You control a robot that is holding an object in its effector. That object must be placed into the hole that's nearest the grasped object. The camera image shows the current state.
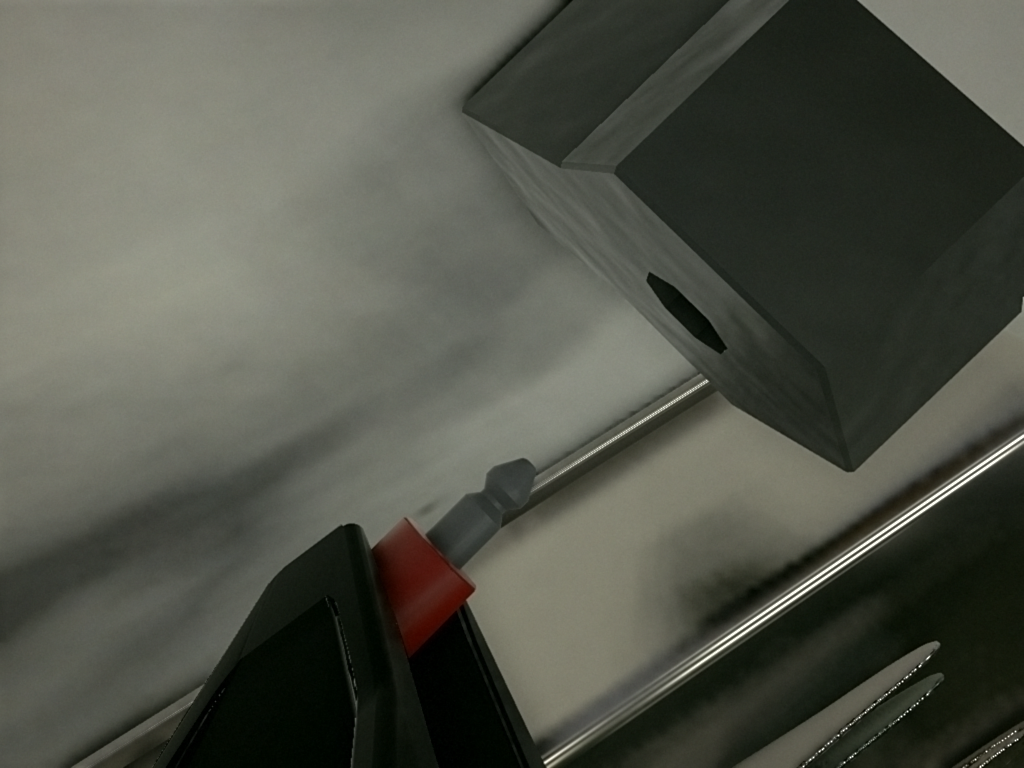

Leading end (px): [530, 463]
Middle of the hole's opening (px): [685, 313]
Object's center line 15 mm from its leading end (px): [442, 551]
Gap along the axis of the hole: 25.6 mm
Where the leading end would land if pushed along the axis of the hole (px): [681, 318]
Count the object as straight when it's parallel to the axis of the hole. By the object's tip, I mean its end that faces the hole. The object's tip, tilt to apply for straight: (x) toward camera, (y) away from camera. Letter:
x
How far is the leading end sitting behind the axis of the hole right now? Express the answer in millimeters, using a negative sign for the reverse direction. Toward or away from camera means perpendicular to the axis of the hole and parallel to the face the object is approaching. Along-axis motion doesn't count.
+3.8
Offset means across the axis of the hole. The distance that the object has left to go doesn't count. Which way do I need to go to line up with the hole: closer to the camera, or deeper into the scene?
Closer to the camera.
